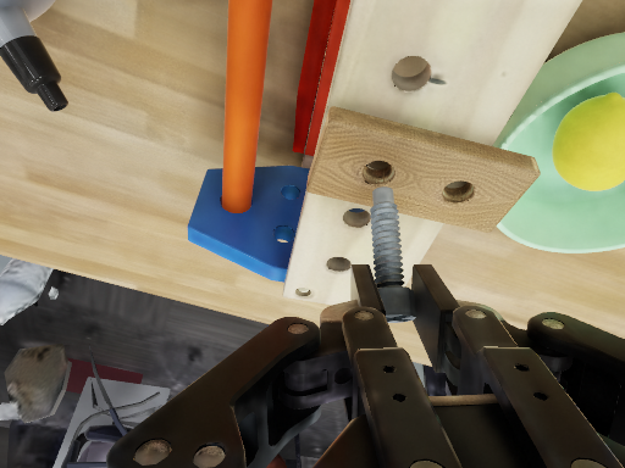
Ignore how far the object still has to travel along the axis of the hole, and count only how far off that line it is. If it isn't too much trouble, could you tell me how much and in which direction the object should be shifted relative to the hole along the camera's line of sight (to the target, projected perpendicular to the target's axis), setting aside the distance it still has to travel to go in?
1.3 mm toward the camera
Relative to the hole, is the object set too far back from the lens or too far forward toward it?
Too far back from the lens, 1.3 mm.
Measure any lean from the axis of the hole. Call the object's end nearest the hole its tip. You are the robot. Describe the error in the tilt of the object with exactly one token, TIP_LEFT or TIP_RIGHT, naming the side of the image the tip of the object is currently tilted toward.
TIP_LEFT
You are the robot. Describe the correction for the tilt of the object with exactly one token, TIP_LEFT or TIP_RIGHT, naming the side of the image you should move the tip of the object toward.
TIP_RIGHT
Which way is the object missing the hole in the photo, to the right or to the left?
It's missing it to the right.
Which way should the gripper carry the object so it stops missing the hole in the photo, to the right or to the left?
It should carry it to the left.
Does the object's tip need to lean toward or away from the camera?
It needs to lean away from the camera.
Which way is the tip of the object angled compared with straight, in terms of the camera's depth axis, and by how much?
Toward the camera, 20°
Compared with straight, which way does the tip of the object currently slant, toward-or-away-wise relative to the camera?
Toward the camera
